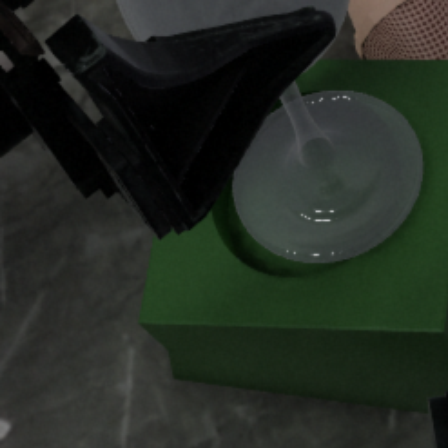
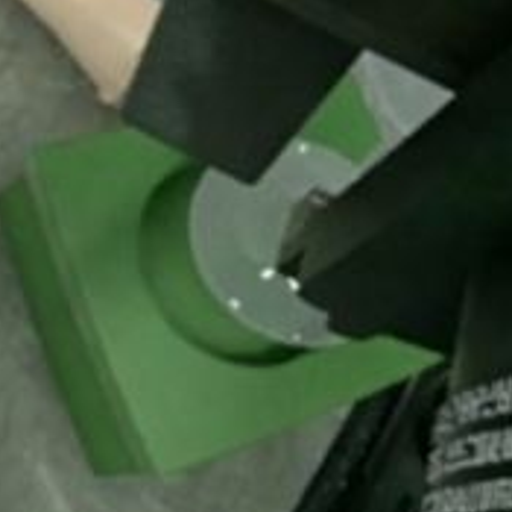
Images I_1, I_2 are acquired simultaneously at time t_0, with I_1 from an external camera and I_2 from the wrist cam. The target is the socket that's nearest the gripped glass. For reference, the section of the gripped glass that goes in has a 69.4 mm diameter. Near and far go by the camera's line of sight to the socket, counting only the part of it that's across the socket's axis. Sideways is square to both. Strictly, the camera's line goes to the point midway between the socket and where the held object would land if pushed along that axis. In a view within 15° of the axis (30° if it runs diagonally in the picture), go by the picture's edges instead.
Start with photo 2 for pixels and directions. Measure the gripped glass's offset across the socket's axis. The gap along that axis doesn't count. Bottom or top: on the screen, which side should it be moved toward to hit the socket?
bottom
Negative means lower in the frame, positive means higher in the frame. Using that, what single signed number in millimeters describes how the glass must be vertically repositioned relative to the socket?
-5.0 mm
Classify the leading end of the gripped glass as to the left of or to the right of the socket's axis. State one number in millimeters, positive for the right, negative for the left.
11.6
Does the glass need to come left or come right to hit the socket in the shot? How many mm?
Left, 11.6 mm
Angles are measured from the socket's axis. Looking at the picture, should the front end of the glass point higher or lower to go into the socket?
higher
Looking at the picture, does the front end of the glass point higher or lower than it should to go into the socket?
lower
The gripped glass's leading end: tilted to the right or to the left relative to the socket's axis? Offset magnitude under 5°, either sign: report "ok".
ok
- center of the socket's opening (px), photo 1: (304, 183)
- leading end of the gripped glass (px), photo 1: (329, 179)
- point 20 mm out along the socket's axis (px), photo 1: (285, 162)
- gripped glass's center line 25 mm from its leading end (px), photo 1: (313, 145)
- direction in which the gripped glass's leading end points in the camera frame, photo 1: [0.17, 0.45, 0.88]
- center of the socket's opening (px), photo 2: (252, 253)
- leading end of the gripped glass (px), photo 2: (297, 241)
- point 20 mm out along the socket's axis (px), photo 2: (271, 241)
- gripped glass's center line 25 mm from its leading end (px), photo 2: (328, 212)
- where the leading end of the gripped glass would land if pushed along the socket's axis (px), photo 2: (289, 246)
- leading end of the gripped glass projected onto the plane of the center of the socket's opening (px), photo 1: (336, 187)
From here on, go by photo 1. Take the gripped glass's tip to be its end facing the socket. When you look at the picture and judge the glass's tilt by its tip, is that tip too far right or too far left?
The tip is too far left.
